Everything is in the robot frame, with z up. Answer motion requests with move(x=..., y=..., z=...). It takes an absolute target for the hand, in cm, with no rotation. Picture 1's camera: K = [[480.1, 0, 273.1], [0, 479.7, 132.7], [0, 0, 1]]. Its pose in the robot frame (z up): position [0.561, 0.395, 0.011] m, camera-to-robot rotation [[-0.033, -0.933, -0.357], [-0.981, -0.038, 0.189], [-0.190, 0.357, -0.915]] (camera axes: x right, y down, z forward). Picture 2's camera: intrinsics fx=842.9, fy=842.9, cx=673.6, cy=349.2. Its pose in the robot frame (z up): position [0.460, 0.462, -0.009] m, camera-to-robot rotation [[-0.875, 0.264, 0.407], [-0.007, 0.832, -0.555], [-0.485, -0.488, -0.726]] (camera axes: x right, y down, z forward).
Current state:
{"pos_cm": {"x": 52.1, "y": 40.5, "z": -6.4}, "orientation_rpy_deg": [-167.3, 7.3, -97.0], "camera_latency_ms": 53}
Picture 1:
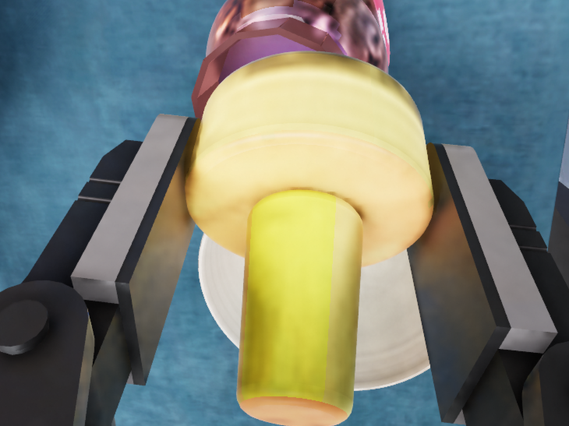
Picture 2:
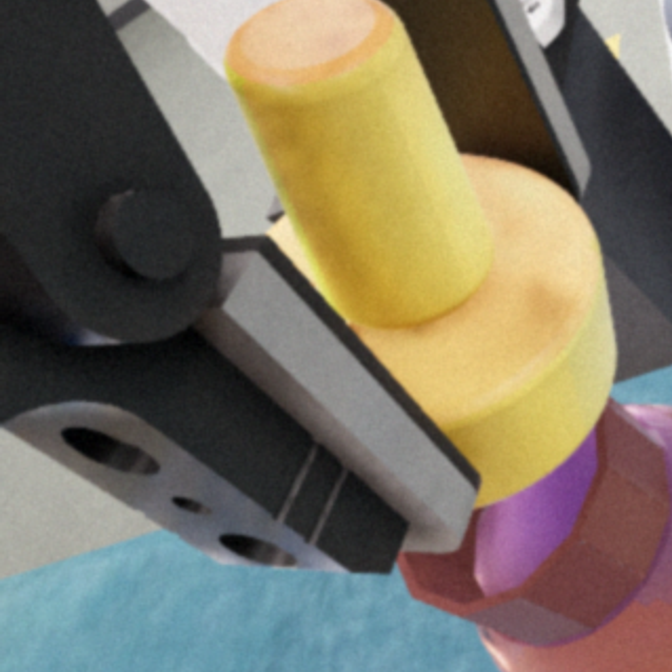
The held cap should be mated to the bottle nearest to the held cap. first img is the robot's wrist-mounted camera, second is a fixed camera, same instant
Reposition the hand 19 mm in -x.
move(x=50.2, y=40.5, z=-6.4)
